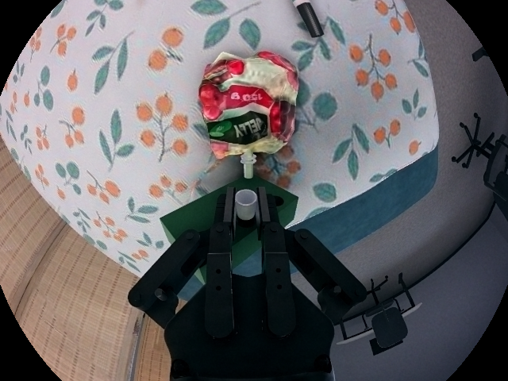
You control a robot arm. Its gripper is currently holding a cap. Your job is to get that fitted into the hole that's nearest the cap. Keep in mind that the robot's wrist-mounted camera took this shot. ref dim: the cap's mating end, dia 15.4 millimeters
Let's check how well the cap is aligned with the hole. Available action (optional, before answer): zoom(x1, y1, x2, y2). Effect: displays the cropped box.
zoom(210, 170, 310, 270)
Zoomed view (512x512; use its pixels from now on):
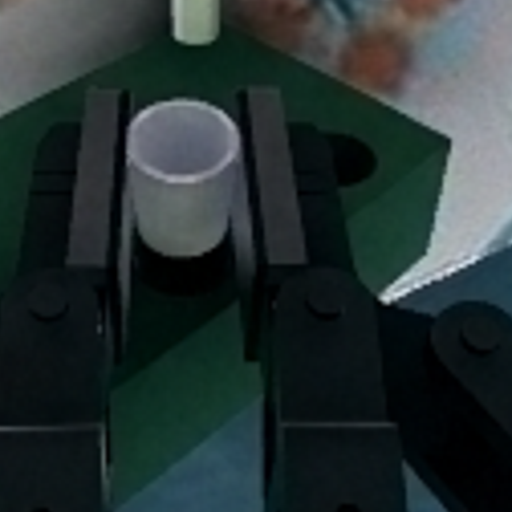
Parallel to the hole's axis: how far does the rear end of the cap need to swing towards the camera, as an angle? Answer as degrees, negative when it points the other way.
-9.7
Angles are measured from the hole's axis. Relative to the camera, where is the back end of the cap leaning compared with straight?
Toward the camera
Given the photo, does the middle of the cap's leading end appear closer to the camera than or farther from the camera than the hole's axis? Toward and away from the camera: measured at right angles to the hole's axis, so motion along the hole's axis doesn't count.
Closer
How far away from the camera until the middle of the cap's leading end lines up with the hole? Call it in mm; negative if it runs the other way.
2.0
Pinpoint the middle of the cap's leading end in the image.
(182, 225)
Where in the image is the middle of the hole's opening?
(183, 259)
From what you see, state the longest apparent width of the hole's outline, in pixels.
96 px
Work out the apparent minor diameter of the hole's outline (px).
66 px
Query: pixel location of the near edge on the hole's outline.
(183, 294)
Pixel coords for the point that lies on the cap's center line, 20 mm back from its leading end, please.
(182, 139)
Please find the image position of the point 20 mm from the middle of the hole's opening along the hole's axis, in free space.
(184, 166)
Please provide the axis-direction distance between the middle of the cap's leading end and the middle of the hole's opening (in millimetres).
9.5 mm
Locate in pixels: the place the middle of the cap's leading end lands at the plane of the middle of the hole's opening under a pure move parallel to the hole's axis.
(182, 268)
